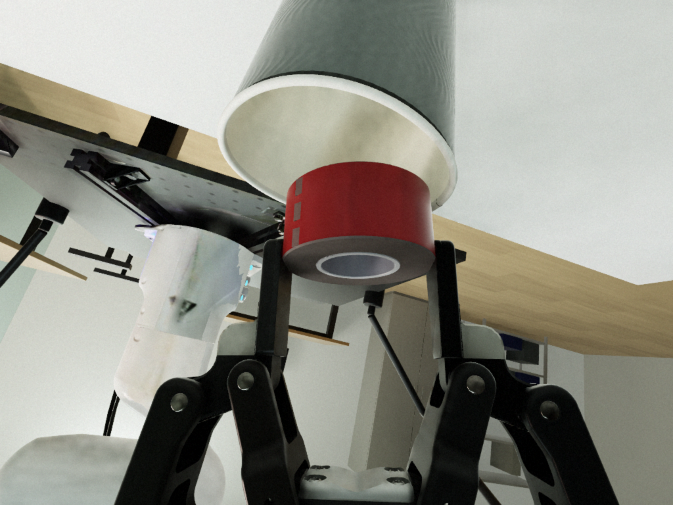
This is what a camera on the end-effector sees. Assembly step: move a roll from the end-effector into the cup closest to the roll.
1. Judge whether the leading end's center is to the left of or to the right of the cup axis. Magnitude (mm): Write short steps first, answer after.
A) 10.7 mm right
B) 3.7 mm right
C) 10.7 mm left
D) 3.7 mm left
Leading end at [357, 201], cup at [334, 172]
Gap along the axis ≈ 8.8 mm
Pushed straight in, it lands at [361, 181]
Its miss has a component of 28.2 px right
Scale that way ≈ 2.63 px/mm
Offset = 28.2 / 2.63 = 10.7 mm
=> A
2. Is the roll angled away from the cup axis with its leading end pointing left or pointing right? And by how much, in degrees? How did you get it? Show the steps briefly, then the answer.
Leading end at [357, 201]
20 mm back along its center line: [357, 252]
If it were straight, that would be at [346, 251]
The difference has a component of 10.3 px right
At about 2.81 px/mm, that's 10.3 / 2.81 = 3.7 mm
Its back end leans asin(3.7 / 20) = 11° that way, so its leading end points left
=> Left, 11°
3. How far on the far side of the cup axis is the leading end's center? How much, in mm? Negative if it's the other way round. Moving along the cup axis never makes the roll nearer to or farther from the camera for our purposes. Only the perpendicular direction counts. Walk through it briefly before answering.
Leading end at [357, 201], cup at [334, 172]
Gap along the axis ≈ 8.8 mm
Pushed straight in, it lands at [361, 181]
Its miss has a component of 2.8 px to the far side
Scale that way ≈ 1.36 px/mm
Offset = 2.8 / 1.36 = 2.1 mm
=> 2.1
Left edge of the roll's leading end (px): [285, 197]
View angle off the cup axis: 60°
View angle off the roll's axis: 62°
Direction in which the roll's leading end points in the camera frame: [0.02, -0.94, 0.34]
